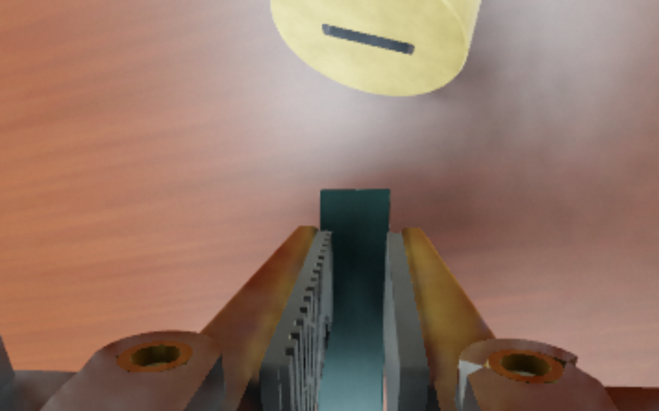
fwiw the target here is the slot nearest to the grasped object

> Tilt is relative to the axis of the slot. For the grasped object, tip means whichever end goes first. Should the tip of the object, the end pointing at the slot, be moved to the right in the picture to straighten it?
Yes

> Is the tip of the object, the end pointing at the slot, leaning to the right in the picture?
No

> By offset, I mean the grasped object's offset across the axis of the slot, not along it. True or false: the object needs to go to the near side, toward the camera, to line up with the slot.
True

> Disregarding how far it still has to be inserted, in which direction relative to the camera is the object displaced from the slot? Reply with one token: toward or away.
away

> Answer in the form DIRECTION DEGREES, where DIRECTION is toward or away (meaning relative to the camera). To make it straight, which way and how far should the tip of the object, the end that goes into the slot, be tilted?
away 7

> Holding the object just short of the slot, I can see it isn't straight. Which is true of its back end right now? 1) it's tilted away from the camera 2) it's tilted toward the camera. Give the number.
1

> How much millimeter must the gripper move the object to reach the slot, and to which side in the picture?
5 mm to the left

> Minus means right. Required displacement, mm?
5 mm
